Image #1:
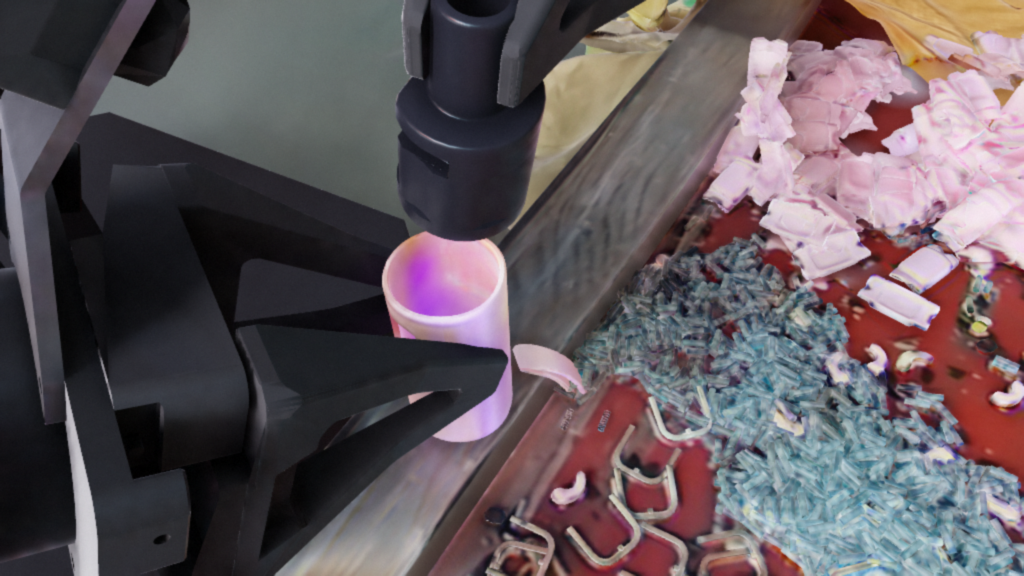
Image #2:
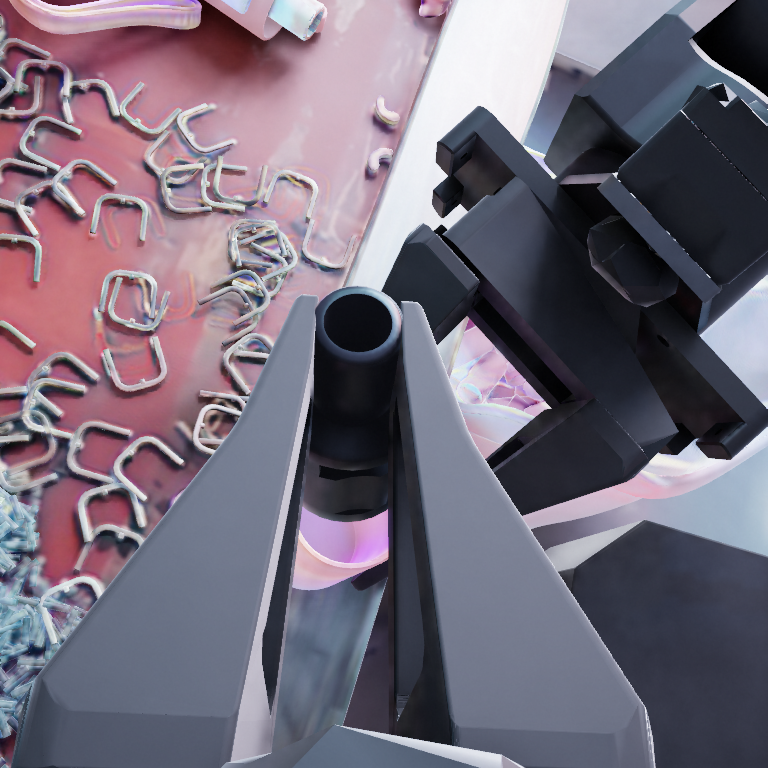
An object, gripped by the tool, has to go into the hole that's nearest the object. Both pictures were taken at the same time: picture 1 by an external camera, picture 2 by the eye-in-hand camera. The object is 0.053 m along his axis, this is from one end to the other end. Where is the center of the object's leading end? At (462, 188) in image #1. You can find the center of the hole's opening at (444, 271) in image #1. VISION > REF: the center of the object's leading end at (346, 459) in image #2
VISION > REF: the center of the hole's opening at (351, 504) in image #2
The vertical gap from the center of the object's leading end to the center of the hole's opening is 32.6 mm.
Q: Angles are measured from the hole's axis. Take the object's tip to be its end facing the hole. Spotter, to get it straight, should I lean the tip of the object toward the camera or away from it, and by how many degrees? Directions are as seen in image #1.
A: Toward the camera, 13°
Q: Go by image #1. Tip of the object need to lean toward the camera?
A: Yes
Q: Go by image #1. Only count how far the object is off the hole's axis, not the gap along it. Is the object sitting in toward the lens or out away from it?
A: in
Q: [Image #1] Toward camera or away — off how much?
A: 6.1 mm toward the camera.
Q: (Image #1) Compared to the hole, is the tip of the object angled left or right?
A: Left.
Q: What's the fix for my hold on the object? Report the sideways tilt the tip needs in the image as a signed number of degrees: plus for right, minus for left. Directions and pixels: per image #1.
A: 6°
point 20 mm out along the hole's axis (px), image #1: (436, 214)
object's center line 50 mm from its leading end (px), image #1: (476, 6)
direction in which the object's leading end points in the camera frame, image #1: [-0.10, 0.46, 0.88]
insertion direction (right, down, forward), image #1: [0.03, 0.64, 0.77]
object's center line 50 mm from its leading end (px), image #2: (357, 331)
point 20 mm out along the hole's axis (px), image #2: (370, 489)
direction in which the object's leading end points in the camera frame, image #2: [-0.07, 0.47, 0.88]
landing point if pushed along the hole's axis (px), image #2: (317, 489)
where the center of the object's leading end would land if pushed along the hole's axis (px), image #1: (472, 287)
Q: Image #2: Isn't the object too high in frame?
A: Yes
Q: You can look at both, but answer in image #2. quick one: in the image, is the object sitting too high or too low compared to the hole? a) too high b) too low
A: a
